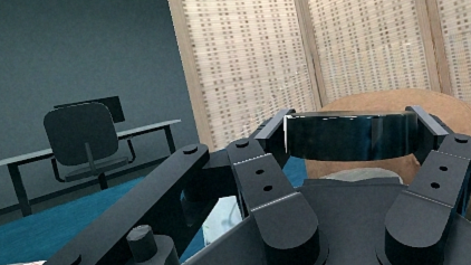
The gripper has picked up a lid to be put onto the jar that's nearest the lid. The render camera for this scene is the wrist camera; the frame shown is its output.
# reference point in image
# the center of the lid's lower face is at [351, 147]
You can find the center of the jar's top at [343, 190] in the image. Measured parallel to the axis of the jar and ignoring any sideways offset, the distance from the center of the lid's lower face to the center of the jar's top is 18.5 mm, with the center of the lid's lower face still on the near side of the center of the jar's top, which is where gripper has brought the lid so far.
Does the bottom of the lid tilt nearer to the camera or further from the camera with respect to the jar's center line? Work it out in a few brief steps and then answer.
If it were straight, the lid would be seen about 75° from end-on
It's seen about 80° from end-on
Its top leans 80 - 75 = 5° further from the camera, so its bottom points nearer to the camera
Answer: Nearer
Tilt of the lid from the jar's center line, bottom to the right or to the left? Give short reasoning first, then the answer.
Bottom at [351, 147]
10 mm back along its center line: [350, 127]
If it were straight, that would be at [346, 128]
The difference has a component of 3.9 px to the right
At about 2.01 px/mm, that's 3.9 / 2.01 = 1.9 mm
Its top leans asin(1.9 / 10) = 11° that way, so its bottom points to the left
Answer: Left
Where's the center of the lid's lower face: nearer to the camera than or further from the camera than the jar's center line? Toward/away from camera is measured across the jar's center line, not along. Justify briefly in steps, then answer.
Bottom at [351, 147], jar at [343, 190]
Gap along the axis ≈ 18.5 mm
Pushed straight on, it lands at [358, 182]
Its miss has a component of 4.2 px further from the camera
Scale that way ≈ 0.84 px/mm
Offset = 4.2 / 0.84 = 5.0 mm
Answer: Further
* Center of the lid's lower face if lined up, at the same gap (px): [335, 153]
